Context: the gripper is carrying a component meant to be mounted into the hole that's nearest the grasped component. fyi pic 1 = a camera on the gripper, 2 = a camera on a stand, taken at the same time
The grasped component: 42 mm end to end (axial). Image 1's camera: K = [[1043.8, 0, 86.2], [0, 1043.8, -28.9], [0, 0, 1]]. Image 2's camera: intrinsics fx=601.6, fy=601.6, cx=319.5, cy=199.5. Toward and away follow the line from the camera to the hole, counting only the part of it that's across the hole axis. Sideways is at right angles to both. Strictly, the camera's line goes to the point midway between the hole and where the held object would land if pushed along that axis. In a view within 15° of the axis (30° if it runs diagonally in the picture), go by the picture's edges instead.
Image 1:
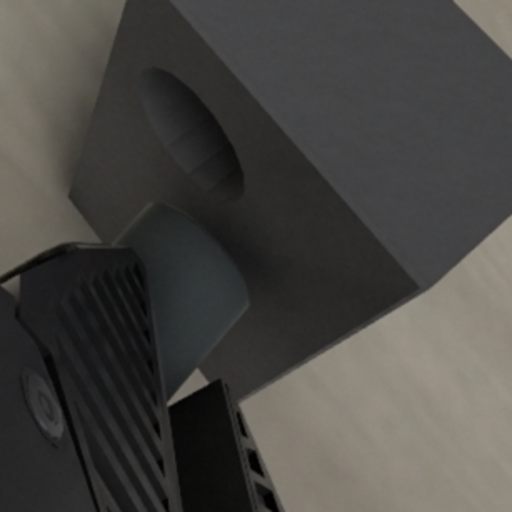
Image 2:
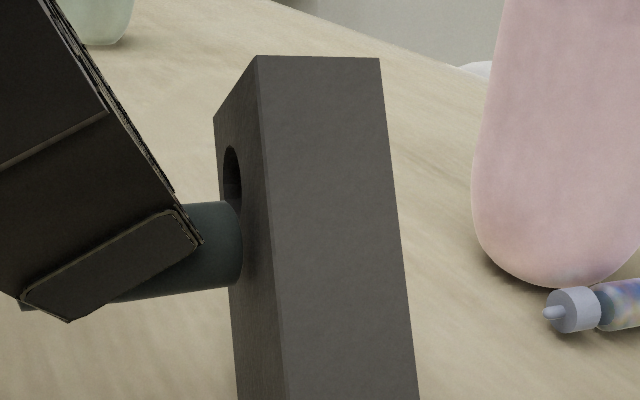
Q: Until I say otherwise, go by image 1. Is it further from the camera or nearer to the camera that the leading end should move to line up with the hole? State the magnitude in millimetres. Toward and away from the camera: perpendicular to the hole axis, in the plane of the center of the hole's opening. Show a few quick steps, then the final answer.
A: Image 1: leading end at (200, 251), hole at (189, 134)
Image 2: leading end at (231, 242), hole at (231, 186)
Let g be the gap along the axis, d the offset away from image 1's camera, and s the offset downward in image 1
s ≈ 12.4 mm
In image 1 it looks 7.8 mm out along the axis: 0.93 g + 0.37 d - 0.02 s = 7.8
In image 2 it looks 12.1 mm across the axis (down is positive): 1.0 d - 0.02 s = 12.1
Solving: g = 3.7 mm, d = 12.3 mm
So: Nearer, 12.3 mm
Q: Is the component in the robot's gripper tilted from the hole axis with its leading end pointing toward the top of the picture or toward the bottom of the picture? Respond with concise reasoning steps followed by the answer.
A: Leading end at (200, 251)
10 mm back along its center line: (147, 305)
If it were straight, that would be at (142, 297)
The difference has a component of 9.3 px toward the bottom of the picture
At about 8.17 px/mm, that's 9.3 / 8.17 = 1.1 mm
Its rear end leans asin(1.1 / 10) = 6° that way, so its leading end points toward the top of the picture
So: Up
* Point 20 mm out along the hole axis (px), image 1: (61, 228)
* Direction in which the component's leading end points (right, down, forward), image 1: [0.72, -0.58, 0.39]
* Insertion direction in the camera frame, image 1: [0.79, -0.49, 0.38]
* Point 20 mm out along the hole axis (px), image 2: (143, 190)
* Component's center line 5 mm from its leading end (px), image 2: (208, 245)
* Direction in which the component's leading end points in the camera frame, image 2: [0.89, -0.08, 0.46]
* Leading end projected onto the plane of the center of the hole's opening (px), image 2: (247, 241)
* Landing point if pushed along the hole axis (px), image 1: (221, 235)
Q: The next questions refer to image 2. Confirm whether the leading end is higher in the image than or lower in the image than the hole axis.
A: Lower
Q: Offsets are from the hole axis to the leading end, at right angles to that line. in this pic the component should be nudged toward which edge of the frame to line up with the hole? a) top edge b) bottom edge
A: a
